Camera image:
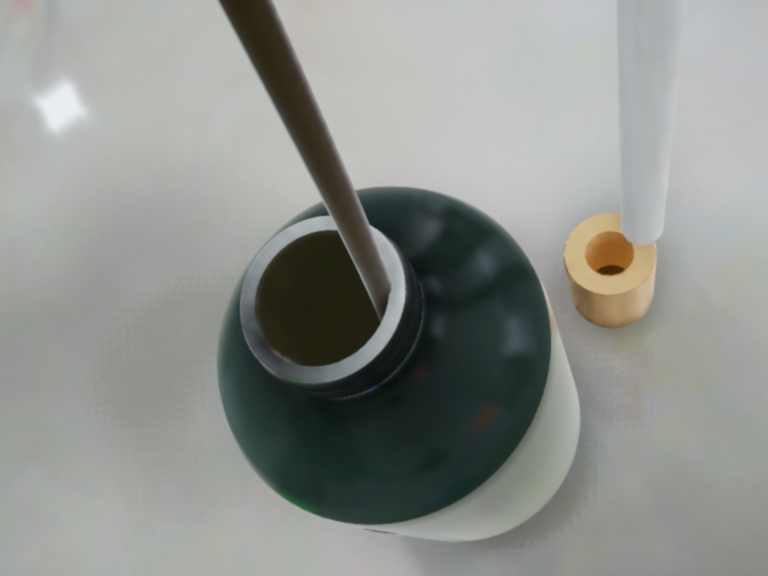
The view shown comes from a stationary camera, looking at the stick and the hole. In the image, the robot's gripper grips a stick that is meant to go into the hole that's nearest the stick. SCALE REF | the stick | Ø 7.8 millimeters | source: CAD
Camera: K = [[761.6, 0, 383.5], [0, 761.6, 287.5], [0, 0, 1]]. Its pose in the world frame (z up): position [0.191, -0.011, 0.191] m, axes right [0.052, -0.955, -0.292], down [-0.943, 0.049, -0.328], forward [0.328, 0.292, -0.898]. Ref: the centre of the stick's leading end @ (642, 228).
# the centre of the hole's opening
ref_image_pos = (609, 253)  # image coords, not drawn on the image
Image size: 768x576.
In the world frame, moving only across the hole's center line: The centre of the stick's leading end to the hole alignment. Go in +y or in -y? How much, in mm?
+y, 6.7 mm
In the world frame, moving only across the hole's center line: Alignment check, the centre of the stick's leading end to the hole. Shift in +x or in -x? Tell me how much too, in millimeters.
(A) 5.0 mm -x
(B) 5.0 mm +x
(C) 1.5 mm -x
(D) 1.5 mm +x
B
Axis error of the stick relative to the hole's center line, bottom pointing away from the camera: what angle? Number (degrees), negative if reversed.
-1
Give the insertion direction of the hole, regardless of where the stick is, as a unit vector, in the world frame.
[0.00, 0.00, -1.00]
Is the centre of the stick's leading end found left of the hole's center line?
no
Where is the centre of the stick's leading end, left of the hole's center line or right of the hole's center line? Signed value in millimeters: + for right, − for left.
6.8
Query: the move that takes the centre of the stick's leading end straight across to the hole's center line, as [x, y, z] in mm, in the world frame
[5.0, 6.7, 0.0]
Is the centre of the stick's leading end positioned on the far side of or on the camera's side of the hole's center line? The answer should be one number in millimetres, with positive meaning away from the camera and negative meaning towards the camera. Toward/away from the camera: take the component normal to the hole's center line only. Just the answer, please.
-4.7
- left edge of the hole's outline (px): (584, 253)
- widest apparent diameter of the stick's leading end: 42 px
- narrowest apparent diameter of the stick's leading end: 36 px
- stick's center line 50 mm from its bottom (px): (648, 82)
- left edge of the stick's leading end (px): (621, 229)
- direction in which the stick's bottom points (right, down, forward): [0.29, 0.34, 0.90]
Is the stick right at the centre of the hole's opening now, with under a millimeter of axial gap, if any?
no
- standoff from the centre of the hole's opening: 24.7 mm
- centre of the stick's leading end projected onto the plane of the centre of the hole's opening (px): (640, 271)
